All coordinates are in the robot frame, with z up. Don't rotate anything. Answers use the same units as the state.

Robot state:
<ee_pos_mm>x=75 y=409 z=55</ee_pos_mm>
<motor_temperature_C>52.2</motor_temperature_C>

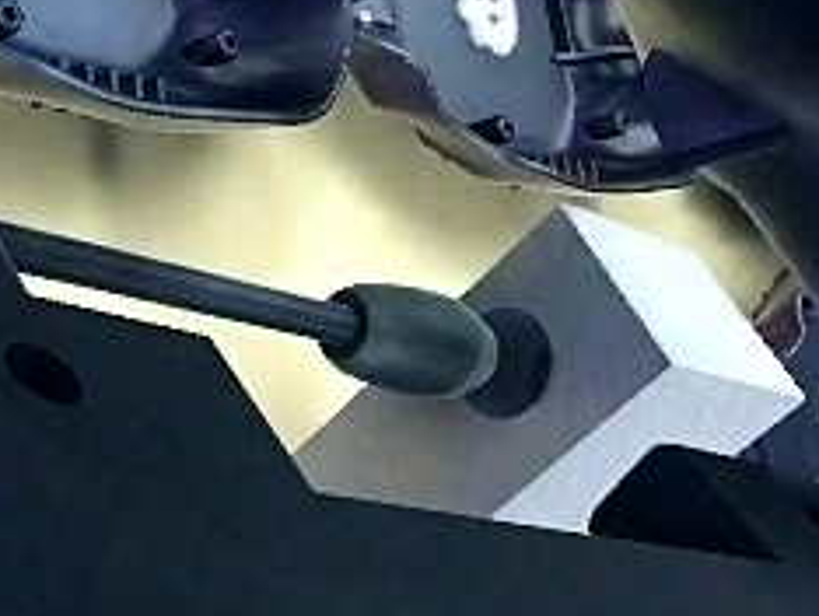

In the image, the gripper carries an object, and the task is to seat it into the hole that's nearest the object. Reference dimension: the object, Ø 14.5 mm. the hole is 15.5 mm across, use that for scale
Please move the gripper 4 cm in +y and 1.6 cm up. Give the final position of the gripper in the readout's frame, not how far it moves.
x=75 y=449 z=71
